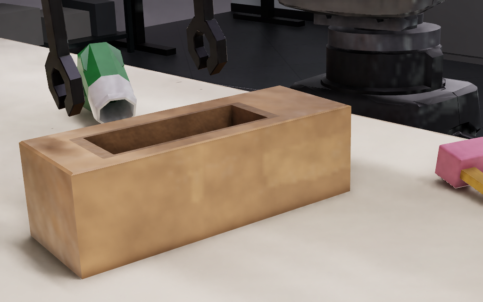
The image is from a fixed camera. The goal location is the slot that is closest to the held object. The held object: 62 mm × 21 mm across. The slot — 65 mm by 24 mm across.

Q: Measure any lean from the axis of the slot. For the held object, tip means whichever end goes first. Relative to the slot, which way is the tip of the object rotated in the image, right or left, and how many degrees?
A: Right, 2 degrees
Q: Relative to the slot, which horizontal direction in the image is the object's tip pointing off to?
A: Right
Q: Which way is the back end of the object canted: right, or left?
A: It's canted left.
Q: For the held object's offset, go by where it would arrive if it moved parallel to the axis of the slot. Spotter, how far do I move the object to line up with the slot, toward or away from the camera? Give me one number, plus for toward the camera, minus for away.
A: +2.5 mm
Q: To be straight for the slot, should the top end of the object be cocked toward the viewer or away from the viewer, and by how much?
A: Away from the viewer, 7°
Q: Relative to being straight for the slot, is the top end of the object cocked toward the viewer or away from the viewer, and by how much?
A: Toward the viewer, 7°
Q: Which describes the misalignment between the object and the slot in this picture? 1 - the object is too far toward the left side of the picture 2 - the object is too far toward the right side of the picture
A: 1
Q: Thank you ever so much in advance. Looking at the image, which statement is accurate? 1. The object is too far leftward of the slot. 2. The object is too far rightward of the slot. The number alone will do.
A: 1
